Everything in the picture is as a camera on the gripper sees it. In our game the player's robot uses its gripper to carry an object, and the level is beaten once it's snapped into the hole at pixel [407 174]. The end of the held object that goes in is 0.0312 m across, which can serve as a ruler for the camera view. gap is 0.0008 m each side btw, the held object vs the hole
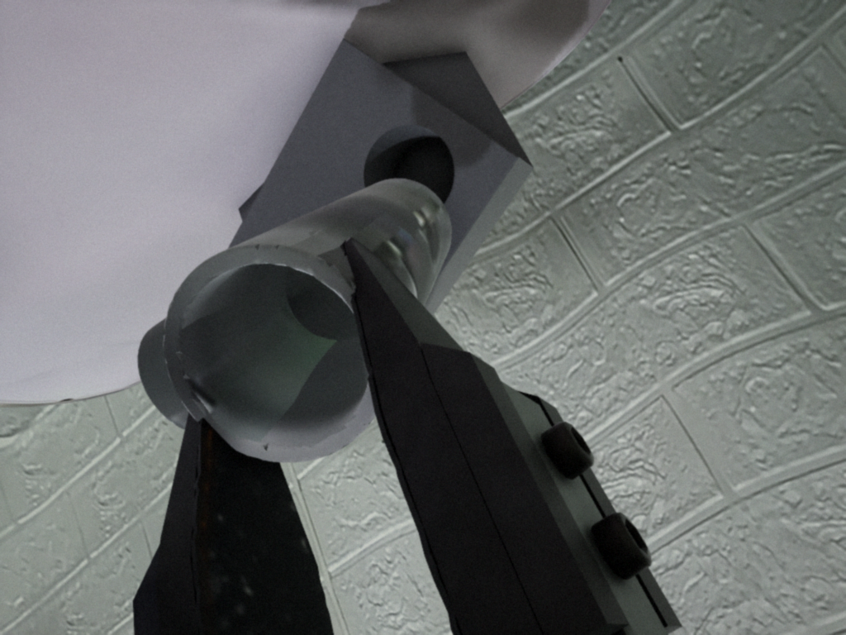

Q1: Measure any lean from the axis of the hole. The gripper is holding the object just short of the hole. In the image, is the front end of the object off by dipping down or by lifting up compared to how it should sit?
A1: up
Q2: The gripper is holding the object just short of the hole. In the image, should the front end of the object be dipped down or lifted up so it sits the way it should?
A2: down
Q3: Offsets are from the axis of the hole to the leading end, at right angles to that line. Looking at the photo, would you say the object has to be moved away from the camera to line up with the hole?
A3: Yes
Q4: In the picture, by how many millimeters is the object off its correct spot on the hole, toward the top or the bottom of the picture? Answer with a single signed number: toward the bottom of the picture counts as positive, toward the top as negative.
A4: +18.2 mm
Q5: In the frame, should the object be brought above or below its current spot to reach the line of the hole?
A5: Above
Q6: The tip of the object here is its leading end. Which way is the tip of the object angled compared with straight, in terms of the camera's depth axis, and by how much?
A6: Away from the camera, 13°
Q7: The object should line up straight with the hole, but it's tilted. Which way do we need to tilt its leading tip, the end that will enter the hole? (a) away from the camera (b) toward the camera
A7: b
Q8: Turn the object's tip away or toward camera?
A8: toward
